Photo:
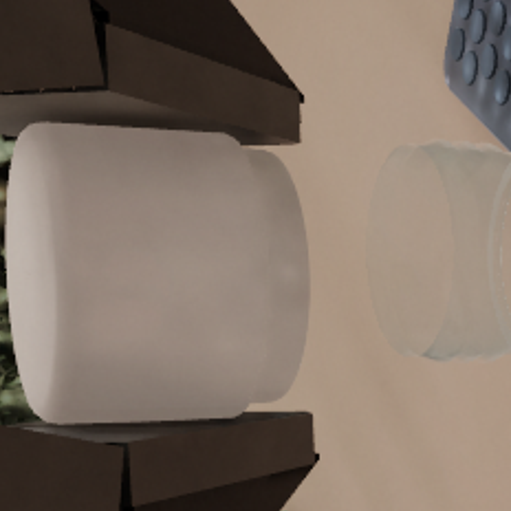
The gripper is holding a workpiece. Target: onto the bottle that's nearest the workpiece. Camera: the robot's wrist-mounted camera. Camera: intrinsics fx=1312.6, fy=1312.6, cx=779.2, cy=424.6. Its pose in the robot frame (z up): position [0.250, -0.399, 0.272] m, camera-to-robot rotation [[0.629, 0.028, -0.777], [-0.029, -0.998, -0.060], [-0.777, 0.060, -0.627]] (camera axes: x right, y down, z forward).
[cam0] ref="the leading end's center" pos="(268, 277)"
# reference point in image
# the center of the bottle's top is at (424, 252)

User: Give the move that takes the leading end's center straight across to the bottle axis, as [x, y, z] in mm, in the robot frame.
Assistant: [6.9, 2.7, 0.0]
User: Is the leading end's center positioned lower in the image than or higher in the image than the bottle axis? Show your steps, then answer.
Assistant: Leading end at (268, 277), bottle at (424, 252)
Gap along the axis ≈ 16.2 mm
Pushed straight on, it lands at (401, 278)
Its miss has a component of 26.5 px toward the bottom of the picture
Scale that way ≈ 8.27 px/mm
Offset = 26.5 / 8.27 = 3.2 mm
So: Lower
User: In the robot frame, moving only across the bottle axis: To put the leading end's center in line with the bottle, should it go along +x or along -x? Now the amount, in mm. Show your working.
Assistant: Move toward the bottom of the picture ≈ -3.2 mm, along [-0.07, -1.00, 0.00]
Move to the far side ≈ -6.7 mm, along [-1.00, 0.07, 0.00]
x: -3.2 × -0.07 + -6.7 × -1.0 = 6.9 mm
So: +x, 6.9 mm
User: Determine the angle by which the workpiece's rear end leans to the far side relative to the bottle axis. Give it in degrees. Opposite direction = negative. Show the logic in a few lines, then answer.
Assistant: If it were straight, the workpiece would be seen about 72° from end-on
It's seen about 73° from end-on
Its rear end leans 73 - 72 = 1° to the far side, so its leading end points to the near side
So: +1
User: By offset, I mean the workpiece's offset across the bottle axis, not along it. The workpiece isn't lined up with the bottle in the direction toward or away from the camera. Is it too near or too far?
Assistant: Too far
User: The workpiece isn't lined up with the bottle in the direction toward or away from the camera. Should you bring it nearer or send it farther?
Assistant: Nearer
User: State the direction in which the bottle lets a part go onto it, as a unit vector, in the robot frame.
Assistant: [0.00, 0.00, -1.00]
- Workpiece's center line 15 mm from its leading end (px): (127, 275)
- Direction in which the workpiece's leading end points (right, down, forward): [0.78, -0.06, 0.62]
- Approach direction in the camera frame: [0.78, -0.06, 0.63]
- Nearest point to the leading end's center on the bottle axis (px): (287, 249)
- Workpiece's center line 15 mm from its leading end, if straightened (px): (128, 275)
